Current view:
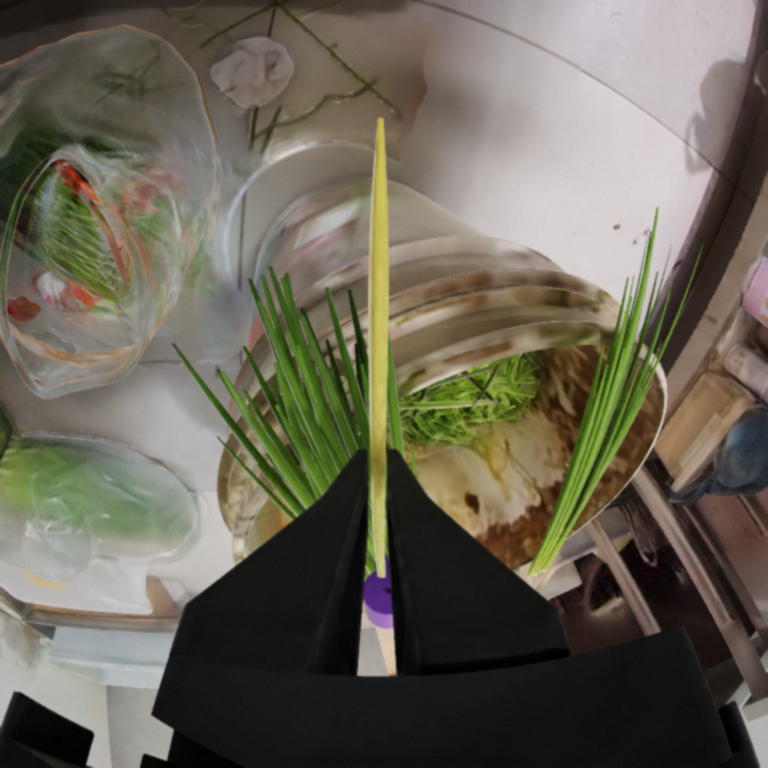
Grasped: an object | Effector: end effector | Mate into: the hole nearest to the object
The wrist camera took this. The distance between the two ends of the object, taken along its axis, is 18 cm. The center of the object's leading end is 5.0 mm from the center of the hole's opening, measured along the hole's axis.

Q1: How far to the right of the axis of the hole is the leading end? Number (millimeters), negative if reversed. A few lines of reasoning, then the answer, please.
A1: Leading end at (381,577), hole at (387,590)
Gap along the axis ≈ 5.0 mm
Pushed straight in, it lands at (381,581)
Its miss has a component of 6.1 px to the left
Scale that way ≈ 2.07 px/mm
Offset = 6.1 / 2.07 = 2.9 mm
=> -2.9

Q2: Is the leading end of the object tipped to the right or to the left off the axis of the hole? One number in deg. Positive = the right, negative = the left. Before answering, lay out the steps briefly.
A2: Leading end at (381,577)
50 mm back along its center line: (381,529)
If it were straight, that would be at (380,531)
The difference has a component of 1.2 px to the right
At about 2.69 px/mm, that's 1.2 / 2.69 = 0.4 mm
Its rear end leans asin(0.4 / 50) = 0° that way
=> 0

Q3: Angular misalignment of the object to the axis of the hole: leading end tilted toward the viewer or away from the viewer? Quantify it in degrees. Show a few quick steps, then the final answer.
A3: Leading end at (381,577)
50 mm back along its center line: (381,529)
If it were straight, that would be at (380,531)
The difference has a component of 2.2 px away from the viewer
At about 2.34 px/mm, that's 2.2 / 2.34 = 0.9 mm
Its rear end leans asin(0.9 / 50) = 1° that way, so its leading end points toward the viewer
=> 1° toward

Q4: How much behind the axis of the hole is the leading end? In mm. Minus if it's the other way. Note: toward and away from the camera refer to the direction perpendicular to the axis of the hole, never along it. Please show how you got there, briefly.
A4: Leading end at (381,577), hole at (387,590)
Gap along the axis ≈ 5.0 mm
Pushed straight in, it lands at (381,581)
Its miss has a component of 9.6 px away from the viewer
Scale that way ≈ 1.87 px/mm
Offset = 9.6 / 1.87 = 5.1 mm
=> 5.1
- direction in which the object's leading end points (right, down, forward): [0.00, 0.76, 0.65]
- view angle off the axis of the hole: 19°
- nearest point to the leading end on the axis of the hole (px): (387,587)
